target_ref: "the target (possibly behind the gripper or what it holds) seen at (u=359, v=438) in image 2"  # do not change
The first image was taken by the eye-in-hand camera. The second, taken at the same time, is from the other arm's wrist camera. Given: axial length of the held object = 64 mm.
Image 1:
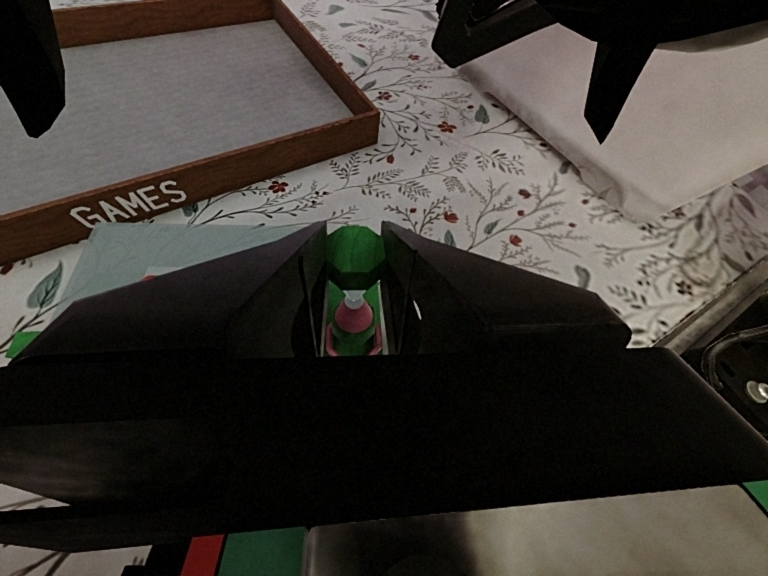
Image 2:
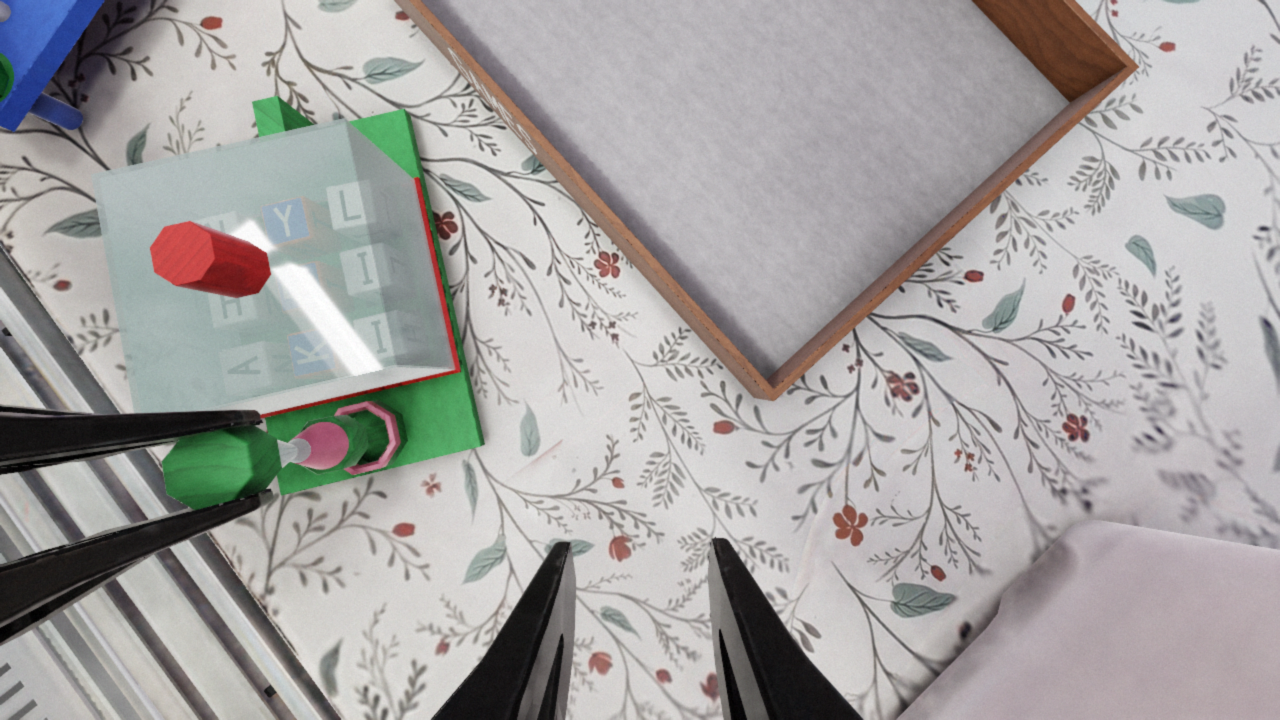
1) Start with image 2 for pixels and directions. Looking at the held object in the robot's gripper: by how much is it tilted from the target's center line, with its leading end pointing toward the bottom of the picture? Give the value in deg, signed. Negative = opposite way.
+0.7
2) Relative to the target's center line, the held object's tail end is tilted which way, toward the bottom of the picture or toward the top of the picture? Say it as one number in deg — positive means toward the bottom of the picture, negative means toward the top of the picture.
-0.7
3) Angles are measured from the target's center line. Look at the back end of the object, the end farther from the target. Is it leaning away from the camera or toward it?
Toward it
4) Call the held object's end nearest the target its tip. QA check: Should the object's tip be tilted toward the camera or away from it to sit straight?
The tip should be tilted 8.3° toward the camera.
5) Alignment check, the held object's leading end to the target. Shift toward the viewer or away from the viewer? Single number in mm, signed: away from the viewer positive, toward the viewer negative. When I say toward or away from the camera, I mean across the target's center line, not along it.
+2.3
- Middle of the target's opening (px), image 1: (353, 337)
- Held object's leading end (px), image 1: (353, 326)
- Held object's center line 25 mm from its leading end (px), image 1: (354, 302)
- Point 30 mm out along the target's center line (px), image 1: (354, 321)
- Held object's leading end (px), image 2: (340, 442)
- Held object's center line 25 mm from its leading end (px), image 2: (301, 449)
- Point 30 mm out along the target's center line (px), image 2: (307, 449)
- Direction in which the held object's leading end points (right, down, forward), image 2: [-0.14, 0.08, 0.99]
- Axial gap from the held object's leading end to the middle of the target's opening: 15.0 mm
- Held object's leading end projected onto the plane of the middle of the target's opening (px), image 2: (364, 437)
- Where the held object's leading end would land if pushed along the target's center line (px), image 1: (353, 333)
